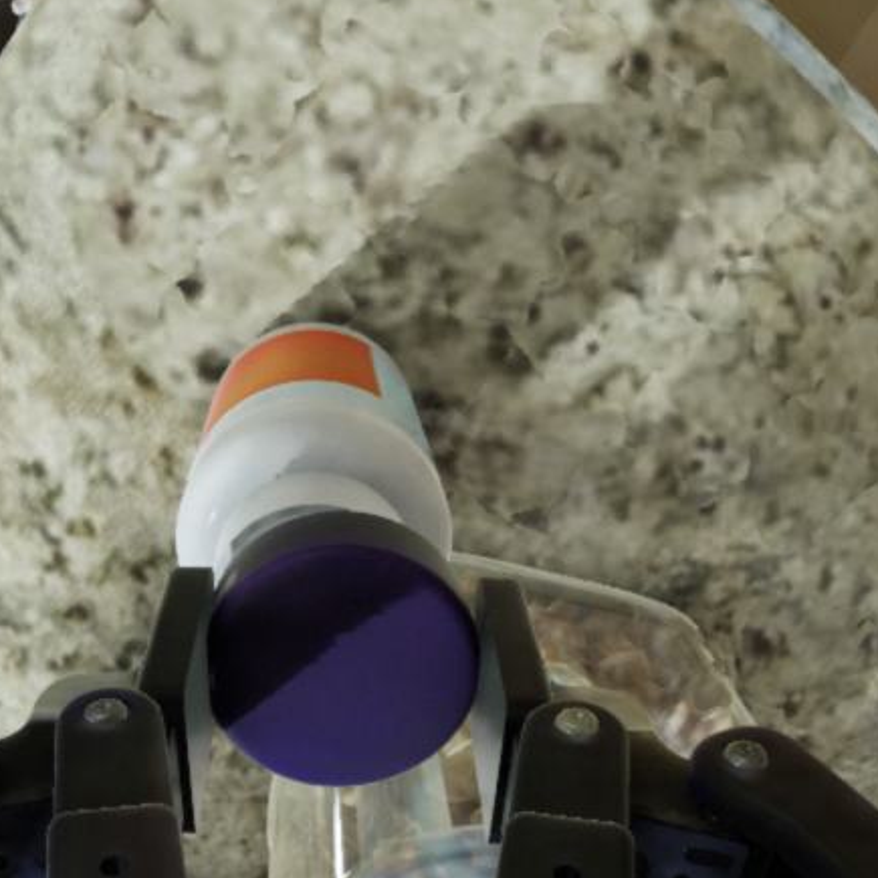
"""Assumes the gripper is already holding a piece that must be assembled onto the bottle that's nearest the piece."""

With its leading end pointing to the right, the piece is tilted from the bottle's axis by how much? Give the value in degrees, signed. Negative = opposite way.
-1

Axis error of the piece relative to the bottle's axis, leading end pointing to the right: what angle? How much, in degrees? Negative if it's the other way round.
-1

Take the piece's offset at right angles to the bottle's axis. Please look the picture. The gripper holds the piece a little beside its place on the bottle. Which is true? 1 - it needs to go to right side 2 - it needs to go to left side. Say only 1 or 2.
2

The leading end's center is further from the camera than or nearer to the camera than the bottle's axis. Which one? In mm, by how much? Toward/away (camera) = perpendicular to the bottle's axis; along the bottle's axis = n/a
0.1 mm further
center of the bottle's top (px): (314,602)
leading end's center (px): (338,630)
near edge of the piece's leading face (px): (336,508)
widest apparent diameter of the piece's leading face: 259 px
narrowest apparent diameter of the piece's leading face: 227 px
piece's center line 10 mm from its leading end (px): (341,663)
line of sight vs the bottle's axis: 27 deg
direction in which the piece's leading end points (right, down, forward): [-0.07, -0.42, 0.91]
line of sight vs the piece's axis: 29 deg
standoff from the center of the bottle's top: 9.3 mm
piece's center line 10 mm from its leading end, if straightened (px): (340,662)
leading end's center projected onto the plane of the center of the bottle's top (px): (337,602)
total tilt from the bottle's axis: 1 deg
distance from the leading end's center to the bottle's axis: 3.7 mm
